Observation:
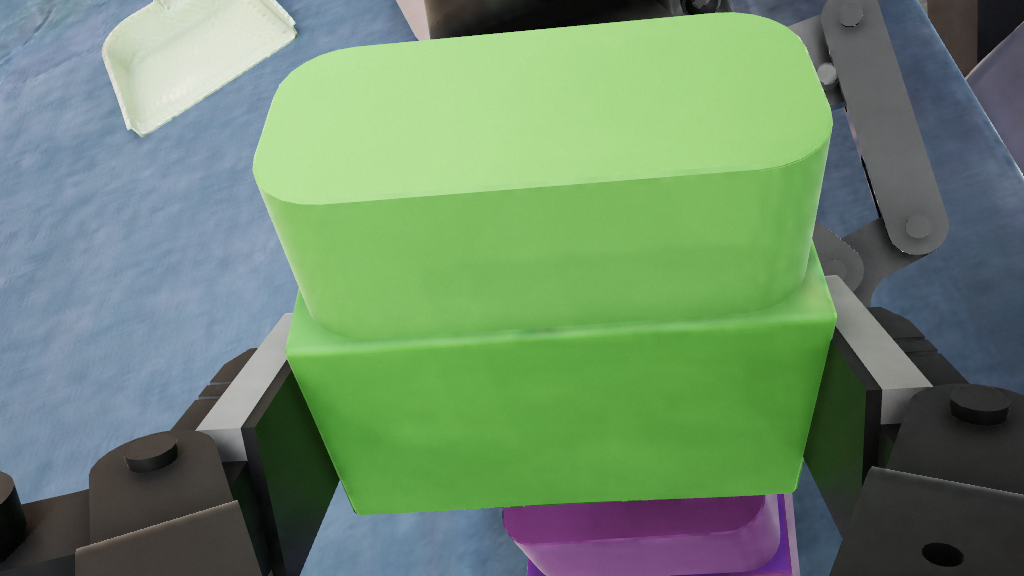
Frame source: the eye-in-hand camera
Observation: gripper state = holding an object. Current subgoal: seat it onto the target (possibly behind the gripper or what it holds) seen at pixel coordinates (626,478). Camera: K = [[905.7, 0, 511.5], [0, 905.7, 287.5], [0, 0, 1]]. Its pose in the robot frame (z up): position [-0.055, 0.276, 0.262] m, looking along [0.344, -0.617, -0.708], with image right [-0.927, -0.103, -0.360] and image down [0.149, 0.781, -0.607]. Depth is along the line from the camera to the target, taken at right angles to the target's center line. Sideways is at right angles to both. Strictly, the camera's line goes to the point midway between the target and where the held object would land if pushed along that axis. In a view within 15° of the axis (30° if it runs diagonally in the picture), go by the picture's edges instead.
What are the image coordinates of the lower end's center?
[564, 336]
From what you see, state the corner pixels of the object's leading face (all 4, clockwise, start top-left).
[395, 222], [726, 197], [797, 494], [354, 516]
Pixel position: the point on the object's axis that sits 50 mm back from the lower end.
[538, 85]
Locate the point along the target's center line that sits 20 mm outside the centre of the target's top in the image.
[601, 435]
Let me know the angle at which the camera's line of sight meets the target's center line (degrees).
31°
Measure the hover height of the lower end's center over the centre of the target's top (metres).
0.0672 m
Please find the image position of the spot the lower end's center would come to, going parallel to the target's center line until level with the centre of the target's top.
[661, 509]
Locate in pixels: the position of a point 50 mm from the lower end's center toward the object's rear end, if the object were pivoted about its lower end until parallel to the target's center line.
[440, 116]
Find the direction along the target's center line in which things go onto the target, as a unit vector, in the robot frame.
[0.00, 0.00, -1.00]
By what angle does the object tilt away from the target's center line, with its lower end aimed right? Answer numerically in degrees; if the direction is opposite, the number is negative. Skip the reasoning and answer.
-15
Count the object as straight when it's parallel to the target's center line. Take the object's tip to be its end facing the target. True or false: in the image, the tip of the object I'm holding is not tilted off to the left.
False
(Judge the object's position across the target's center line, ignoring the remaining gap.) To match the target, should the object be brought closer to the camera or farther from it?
Farther
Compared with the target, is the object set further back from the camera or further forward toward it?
Further forward
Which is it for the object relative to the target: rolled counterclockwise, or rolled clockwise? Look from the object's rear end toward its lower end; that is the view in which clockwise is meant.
Counterclockwise
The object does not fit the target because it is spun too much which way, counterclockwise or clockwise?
counterclockwise
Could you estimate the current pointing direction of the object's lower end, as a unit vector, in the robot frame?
[0.25, 0.08, -0.97]
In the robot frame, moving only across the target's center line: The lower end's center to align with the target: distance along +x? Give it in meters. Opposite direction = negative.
+0.0081
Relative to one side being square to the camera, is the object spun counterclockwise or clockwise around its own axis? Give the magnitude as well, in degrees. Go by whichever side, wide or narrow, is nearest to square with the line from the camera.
Clockwise, 3°
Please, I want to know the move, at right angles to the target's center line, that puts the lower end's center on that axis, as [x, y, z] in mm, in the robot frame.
[8.1, -8.2, 0.0]
